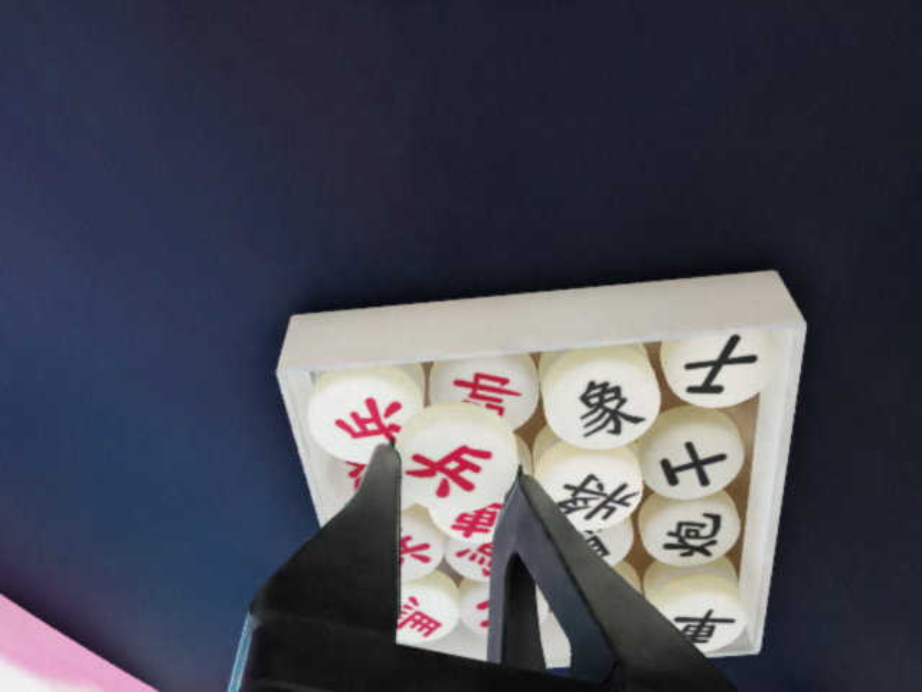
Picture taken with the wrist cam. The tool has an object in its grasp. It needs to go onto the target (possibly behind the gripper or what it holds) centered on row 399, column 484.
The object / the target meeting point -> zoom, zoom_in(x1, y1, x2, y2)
zoom_in(310, 210, 590, 490)
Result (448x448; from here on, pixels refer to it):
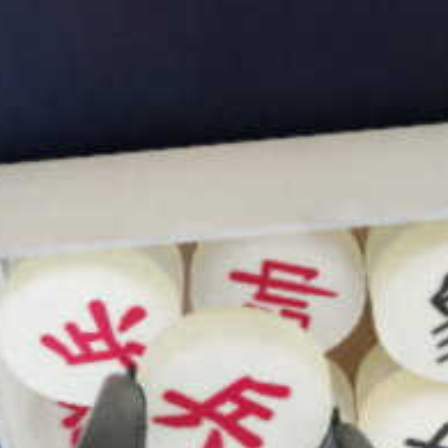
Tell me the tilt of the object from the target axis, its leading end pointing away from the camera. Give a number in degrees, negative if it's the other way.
0
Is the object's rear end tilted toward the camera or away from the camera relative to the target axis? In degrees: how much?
0 deg
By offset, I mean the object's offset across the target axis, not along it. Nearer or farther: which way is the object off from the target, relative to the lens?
Nearer
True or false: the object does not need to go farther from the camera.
False
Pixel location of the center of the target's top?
[278, 302]
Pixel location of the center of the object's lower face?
[232, 374]
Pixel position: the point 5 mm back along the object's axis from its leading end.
[233, 399]
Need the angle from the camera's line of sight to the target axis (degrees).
39
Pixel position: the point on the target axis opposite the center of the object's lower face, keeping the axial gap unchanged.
[281, 387]
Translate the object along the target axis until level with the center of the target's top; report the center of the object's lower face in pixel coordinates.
[233, 290]
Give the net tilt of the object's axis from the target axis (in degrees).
1
